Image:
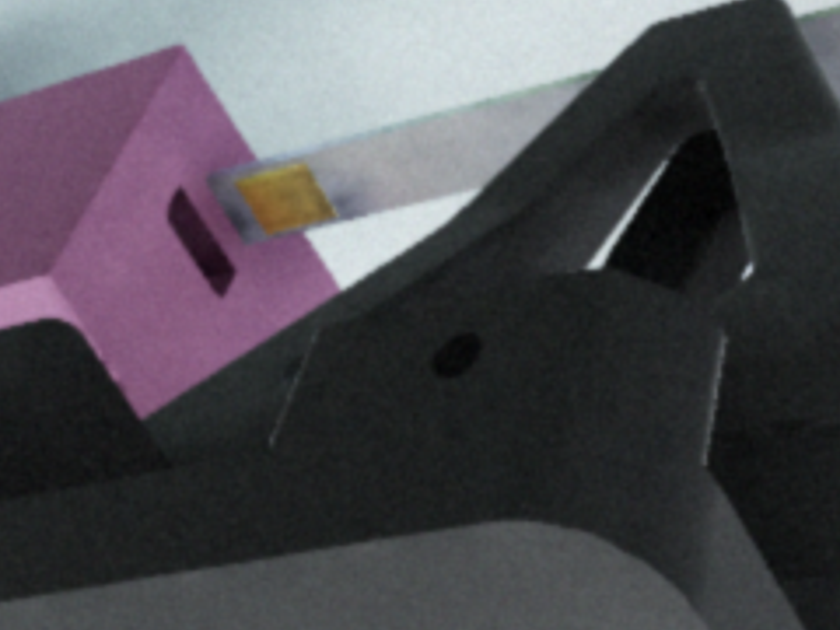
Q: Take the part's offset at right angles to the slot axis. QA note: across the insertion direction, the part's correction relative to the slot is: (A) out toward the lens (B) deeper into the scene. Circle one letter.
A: A
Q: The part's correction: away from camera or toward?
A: Toward the camera.
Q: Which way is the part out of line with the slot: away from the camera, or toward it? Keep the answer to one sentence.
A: It is out of line away from the camera.
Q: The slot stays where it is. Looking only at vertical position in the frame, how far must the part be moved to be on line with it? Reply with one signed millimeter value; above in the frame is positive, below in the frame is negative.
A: -2.7 mm
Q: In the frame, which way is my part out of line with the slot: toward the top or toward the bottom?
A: top
